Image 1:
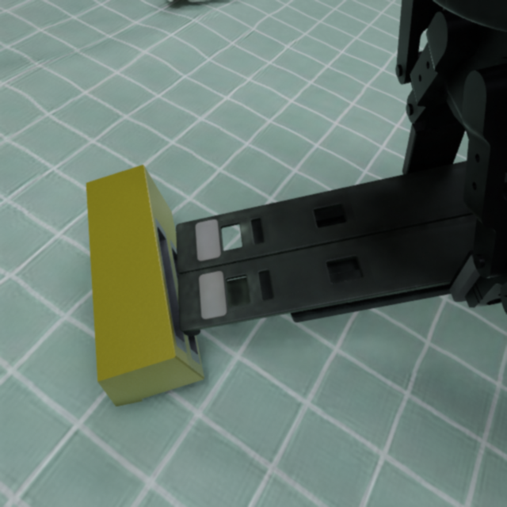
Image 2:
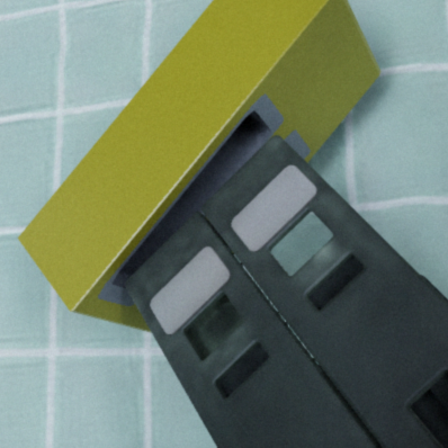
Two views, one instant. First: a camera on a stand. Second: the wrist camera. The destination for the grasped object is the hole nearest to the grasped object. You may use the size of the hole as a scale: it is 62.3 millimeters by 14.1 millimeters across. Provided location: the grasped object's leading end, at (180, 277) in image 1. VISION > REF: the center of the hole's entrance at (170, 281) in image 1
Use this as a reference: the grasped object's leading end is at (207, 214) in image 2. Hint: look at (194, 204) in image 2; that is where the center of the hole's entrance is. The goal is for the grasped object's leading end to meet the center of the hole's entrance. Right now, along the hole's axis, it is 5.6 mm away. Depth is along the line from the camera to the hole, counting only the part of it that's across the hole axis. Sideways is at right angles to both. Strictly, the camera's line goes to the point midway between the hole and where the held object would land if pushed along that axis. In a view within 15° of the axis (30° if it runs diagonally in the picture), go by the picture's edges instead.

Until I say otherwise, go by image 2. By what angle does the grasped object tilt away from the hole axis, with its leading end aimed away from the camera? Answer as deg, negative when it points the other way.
1
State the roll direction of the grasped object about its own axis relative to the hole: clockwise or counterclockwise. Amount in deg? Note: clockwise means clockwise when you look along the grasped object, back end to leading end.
1 deg counterclockwise
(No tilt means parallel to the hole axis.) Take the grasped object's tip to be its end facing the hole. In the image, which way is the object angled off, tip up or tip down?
Tip up
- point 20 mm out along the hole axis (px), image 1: (207, 269)
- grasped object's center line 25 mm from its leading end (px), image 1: (228, 268)
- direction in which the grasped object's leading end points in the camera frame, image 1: [-0.97, 0.20, 0.10]
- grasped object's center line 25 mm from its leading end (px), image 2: (255, 277)
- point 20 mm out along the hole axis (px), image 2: (238, 245)
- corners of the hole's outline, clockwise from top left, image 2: (252, 108), (273, 130), (139, 293), (109, 282)
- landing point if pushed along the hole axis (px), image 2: (195, 203)
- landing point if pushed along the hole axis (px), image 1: (170, 281)
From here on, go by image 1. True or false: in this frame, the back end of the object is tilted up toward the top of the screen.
False
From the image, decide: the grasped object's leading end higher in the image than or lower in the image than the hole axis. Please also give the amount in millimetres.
0.2 mm higher
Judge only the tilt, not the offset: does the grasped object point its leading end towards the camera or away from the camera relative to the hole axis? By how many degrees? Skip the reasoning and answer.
5 deg away
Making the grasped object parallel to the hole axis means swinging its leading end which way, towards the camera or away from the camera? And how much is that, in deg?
5 deg towards
